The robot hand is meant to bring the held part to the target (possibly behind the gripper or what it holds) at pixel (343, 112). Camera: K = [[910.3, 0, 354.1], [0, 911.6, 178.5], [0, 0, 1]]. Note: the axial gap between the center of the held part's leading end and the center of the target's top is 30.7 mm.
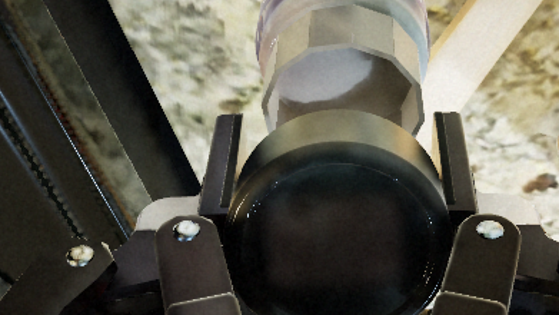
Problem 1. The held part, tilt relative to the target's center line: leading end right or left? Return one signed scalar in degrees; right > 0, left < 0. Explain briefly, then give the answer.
Leading end at [341, 205]
20 mm back along its center line: [339, 248]
If it were straight, that would be at [339, 272]
The difference has a component of 0.6 px left
At about 5.08 px/mm, that's 0.6 / 5.08 = 0.1 mm
Its rear end leans asin(0.1 / 20) = 0° that way
=> 0

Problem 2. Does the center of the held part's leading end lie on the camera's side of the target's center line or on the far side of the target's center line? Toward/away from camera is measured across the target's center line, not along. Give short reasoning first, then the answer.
Leading end at [341, 205], target at [343, 112]
Gap along the axis ≈ 30.7 mm
Pushed straight on, it lands at [342, 120]
Its miss has a component of 7.8 px away from the camera
Scale that way ≈ 3.37 px/mm
Offset = 7.8 / 3.37 = 2.3 mm
=> Far side

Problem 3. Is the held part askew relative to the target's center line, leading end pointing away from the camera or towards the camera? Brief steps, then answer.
If it were straight, the held part would be seen about 42° from end-on
It's seen about 25° from end-on
Its rear end leans 42 - 25 = 17° towards the camera, so its leading end points away from the camera
=> Away

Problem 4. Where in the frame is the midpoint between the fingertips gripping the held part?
[340, 141]

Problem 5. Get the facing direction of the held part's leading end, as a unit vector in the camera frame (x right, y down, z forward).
[0.00, -0.40, 0.92]

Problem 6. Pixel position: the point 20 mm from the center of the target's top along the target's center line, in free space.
[342, 165]
